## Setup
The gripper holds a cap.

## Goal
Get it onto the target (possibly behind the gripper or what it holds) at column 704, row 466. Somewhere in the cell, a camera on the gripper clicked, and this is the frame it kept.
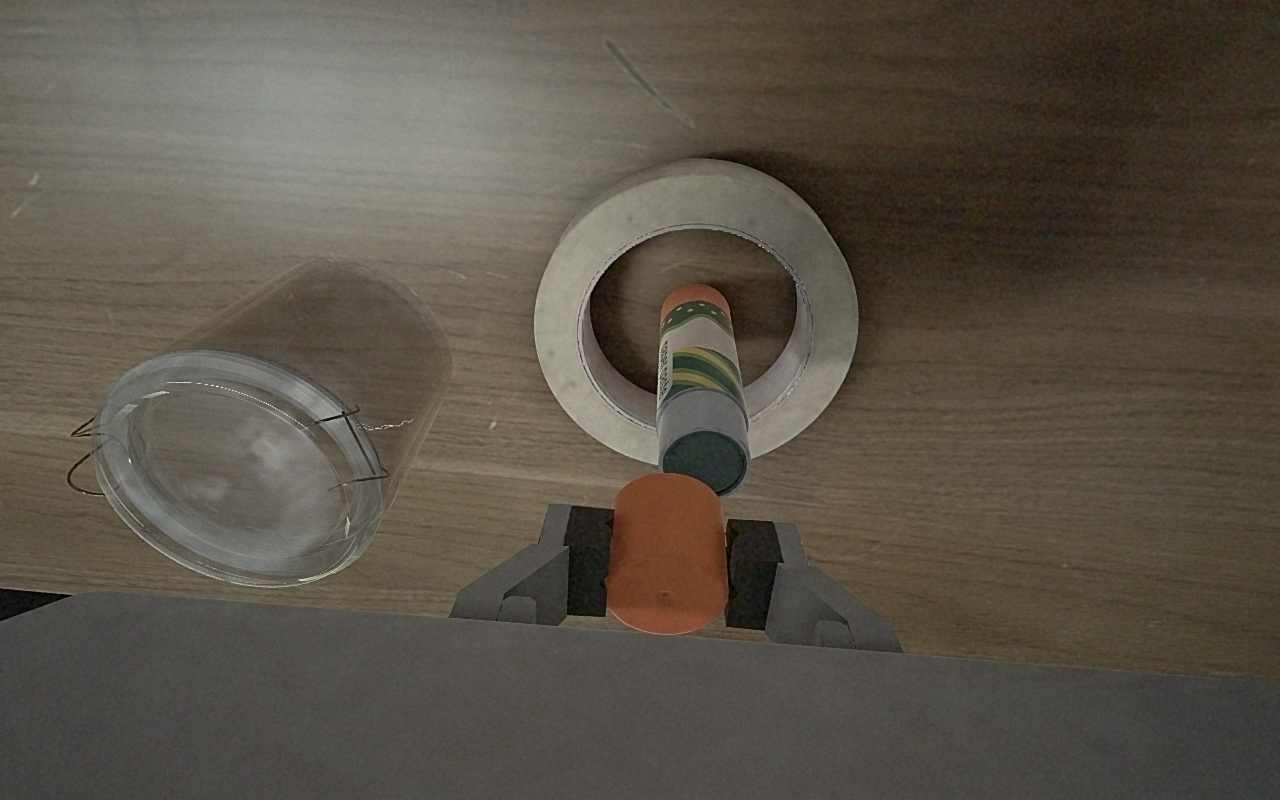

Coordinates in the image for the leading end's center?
(667, 514)
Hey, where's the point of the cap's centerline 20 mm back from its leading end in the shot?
(665, 581)
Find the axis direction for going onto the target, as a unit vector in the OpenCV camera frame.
[0.05, -0.51, 0.86]
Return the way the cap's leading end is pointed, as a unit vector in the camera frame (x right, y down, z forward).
[0.05, -0.58, 0.81]
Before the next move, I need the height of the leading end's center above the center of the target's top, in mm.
20.0 mm
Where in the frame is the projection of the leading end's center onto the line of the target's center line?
(707, 516)
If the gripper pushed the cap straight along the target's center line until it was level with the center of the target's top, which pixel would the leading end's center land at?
(667, 464)
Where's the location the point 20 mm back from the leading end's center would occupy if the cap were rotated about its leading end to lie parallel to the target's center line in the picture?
(665, 576)
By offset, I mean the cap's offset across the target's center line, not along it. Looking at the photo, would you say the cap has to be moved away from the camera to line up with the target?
Yes
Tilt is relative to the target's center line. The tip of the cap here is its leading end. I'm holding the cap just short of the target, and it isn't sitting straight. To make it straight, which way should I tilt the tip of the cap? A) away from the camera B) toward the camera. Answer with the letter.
A
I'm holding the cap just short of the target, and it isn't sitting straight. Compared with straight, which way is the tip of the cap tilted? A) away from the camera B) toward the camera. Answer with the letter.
B
